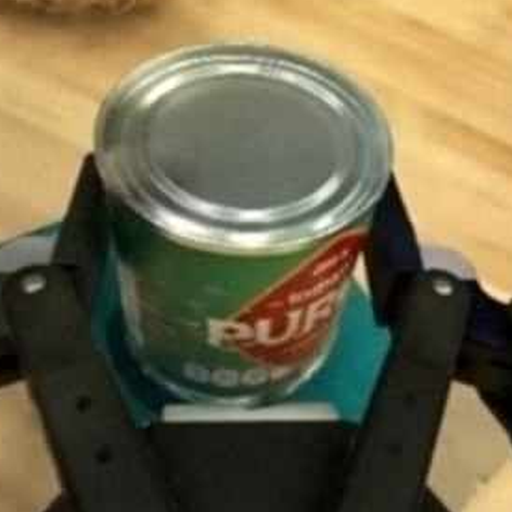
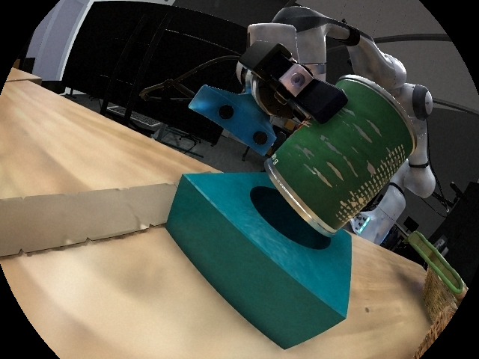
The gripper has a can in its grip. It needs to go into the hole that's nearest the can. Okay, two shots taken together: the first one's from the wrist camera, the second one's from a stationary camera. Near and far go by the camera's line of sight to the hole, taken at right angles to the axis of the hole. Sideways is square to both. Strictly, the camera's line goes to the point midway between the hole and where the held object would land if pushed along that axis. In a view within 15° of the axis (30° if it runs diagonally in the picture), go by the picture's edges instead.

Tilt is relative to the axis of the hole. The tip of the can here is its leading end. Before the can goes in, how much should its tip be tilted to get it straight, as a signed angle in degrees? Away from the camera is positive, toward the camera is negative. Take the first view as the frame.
+3°

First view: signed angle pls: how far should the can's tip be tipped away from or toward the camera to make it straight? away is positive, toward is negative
+3°

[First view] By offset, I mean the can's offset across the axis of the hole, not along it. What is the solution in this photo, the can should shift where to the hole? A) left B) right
A

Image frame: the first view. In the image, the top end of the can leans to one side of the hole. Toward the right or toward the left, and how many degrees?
Toward the left, 13°

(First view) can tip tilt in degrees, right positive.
13

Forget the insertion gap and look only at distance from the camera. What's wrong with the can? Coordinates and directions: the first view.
Too far from the camera.

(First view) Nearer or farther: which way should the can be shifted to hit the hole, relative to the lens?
Nearer

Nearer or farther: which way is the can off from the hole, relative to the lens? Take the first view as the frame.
Farther
